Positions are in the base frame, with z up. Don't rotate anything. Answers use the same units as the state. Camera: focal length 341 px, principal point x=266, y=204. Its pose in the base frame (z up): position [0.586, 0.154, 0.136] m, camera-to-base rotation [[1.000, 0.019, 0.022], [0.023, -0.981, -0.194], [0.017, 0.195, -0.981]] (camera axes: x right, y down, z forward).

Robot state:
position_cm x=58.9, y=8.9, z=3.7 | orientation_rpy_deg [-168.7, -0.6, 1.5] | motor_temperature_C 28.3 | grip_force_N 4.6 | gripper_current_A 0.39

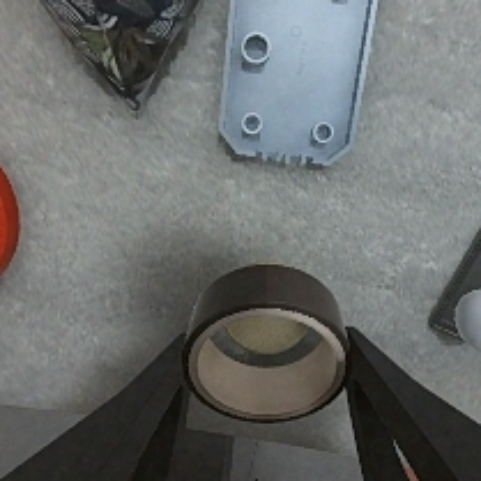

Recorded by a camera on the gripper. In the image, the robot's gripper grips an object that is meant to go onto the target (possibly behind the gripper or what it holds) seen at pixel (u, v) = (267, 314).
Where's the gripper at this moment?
x=58.9, y=8.9, z=3.7
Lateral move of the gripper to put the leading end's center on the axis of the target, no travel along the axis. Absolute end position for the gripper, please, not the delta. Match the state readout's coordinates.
x=58.9, y=8.9, z=3.7
